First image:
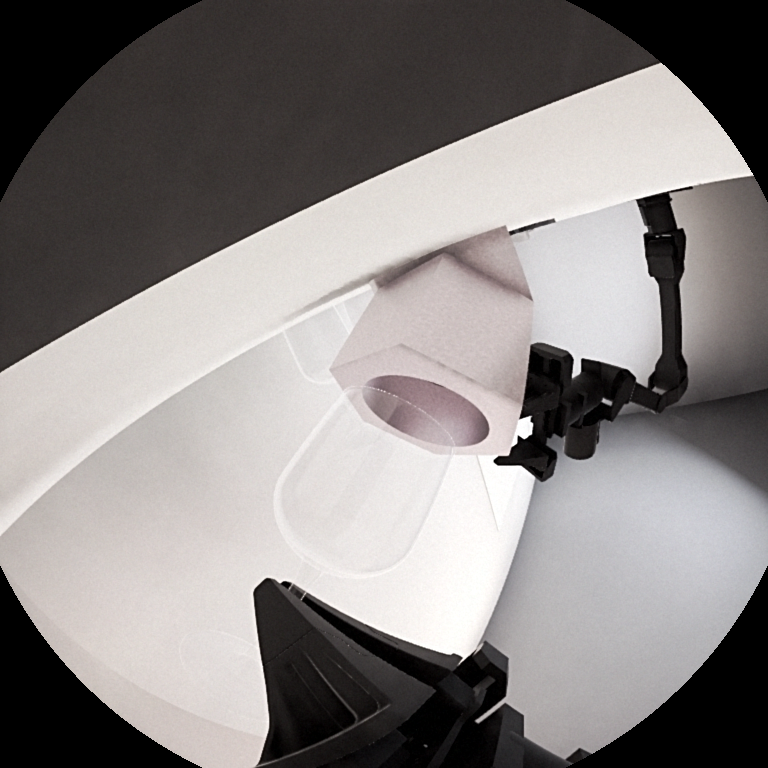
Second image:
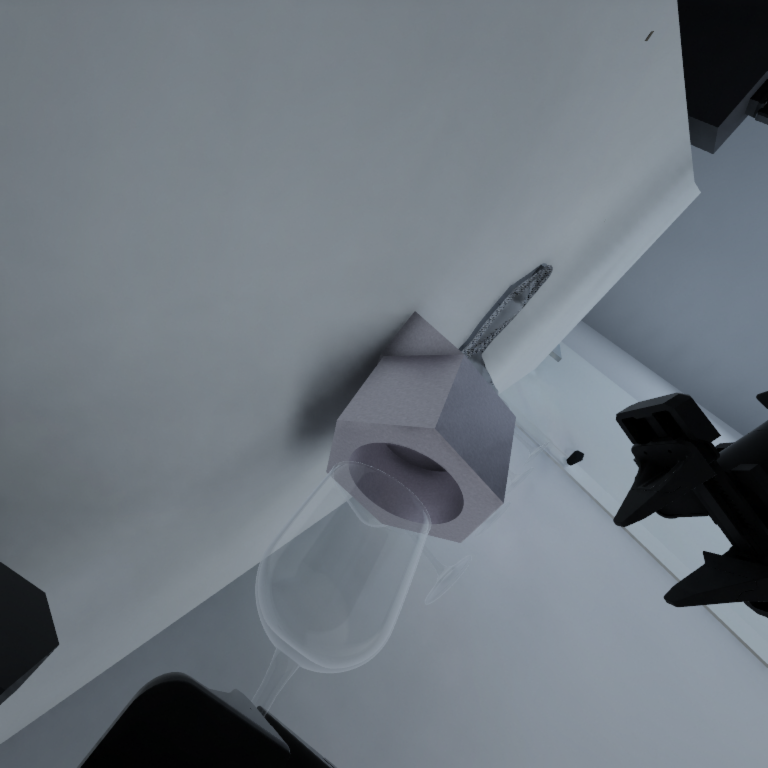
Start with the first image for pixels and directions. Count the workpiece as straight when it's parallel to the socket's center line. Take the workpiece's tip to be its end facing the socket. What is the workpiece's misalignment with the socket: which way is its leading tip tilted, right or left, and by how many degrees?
Right, 6.7 degrees
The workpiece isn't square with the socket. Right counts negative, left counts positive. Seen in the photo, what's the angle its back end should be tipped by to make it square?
-6.7°
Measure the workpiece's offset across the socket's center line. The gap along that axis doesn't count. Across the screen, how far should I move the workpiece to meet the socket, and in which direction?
9 mm to the right
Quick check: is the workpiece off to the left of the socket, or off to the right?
It's off to the left.
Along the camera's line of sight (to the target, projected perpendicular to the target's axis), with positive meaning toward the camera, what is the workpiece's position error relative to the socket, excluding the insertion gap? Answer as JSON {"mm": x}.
{"mm": 1}
